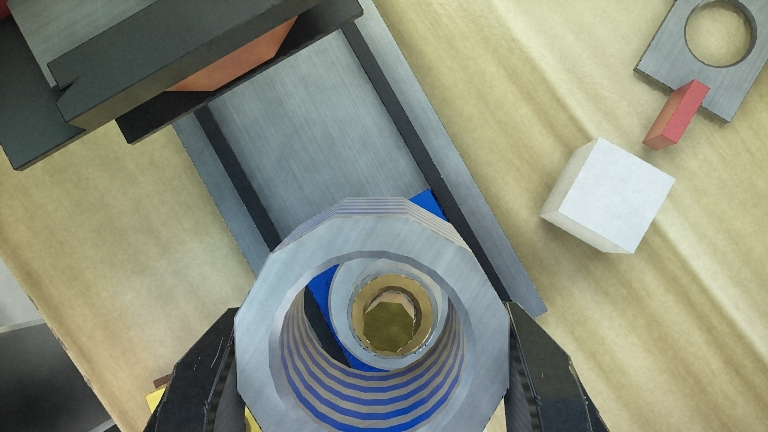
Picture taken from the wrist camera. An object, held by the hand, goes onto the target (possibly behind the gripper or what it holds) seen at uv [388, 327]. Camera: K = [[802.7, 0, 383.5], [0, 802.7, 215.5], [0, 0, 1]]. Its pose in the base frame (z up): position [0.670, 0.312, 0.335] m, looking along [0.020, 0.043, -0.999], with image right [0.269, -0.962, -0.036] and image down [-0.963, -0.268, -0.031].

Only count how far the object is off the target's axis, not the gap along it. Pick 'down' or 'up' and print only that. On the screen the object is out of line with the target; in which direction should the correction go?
down
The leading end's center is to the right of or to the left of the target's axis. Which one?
Left
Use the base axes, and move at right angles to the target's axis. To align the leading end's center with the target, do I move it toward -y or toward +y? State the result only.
-y
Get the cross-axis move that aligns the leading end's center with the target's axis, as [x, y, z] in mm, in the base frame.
[-5.5, -4.3, 0.0]
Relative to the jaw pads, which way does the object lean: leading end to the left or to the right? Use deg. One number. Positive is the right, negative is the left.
1
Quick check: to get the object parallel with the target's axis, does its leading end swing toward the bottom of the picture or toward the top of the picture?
Down
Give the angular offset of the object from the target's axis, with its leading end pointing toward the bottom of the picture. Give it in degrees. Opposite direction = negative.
-7
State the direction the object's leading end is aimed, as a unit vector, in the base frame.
[0.11, 0.06, -0.99]
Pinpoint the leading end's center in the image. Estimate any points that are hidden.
(375, 300)
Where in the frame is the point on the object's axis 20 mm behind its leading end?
(374, 320)
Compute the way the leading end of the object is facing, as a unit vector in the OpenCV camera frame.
[0.00, -0.09, 1.00]
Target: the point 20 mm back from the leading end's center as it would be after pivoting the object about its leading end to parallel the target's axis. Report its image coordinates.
(371, 308)
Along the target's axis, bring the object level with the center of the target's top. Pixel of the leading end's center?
(377, 298)
